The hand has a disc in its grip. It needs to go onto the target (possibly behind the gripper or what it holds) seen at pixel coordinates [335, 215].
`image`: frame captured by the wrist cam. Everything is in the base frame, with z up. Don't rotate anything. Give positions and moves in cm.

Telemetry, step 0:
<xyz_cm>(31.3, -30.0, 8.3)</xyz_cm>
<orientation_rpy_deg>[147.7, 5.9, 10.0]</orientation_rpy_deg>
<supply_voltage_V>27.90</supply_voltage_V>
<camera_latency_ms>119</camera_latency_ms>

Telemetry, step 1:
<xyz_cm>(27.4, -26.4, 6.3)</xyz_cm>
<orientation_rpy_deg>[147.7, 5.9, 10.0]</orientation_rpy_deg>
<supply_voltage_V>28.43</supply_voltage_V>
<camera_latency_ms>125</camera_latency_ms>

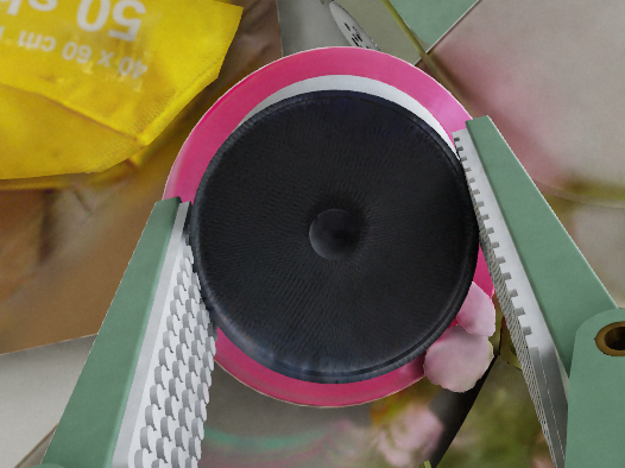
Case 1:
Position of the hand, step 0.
(31.3, -30.0, 8.3)
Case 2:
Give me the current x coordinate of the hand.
27.4
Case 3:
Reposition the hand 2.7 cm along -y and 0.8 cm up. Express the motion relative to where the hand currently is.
(0.0, -2.7, 0.8)
